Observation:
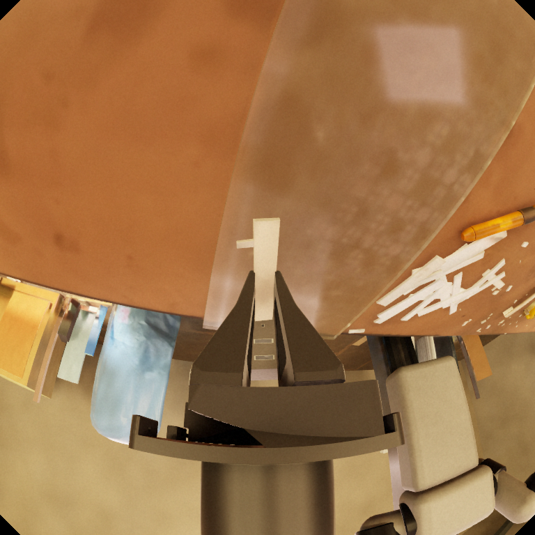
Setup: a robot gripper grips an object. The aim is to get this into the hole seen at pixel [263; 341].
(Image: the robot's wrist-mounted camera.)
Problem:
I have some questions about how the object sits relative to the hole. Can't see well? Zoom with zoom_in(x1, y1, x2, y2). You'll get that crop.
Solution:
zoom_in(200, 250, 300, 350)
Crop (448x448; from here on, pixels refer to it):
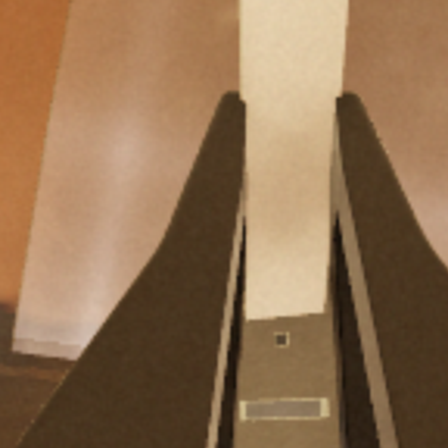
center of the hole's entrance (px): (284, 409)
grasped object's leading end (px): (284, 310)
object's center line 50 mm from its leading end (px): (287, 93)
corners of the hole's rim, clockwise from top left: (245, 402), (321, 399), (322, 416), (246, 419)
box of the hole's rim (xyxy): [245, 399, 322, 419]
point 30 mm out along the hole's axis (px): (283, 331)
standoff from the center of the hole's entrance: 2.61 cm
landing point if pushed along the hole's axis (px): (284, 379)
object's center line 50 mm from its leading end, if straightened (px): (284, 117)
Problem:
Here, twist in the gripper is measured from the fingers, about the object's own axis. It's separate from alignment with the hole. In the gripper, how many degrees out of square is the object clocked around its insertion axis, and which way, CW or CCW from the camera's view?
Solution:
6.4° CCW
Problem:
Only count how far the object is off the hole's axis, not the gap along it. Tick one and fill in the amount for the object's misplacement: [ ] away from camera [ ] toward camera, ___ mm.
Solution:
Away from camera, 6.0 mm
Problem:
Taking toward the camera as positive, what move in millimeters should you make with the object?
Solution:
6.0 mm
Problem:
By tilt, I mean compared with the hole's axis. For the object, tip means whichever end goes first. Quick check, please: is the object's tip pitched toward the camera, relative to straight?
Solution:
Yes
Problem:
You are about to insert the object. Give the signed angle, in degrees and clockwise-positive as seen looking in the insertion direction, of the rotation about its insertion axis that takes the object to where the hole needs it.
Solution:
+4.5°
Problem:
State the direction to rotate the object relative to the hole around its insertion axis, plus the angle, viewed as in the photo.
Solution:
clockwise, 4.5°
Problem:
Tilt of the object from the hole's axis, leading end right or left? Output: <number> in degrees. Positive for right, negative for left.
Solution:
-0.5
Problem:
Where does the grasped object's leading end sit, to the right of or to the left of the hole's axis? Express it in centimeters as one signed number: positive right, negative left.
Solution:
0.01
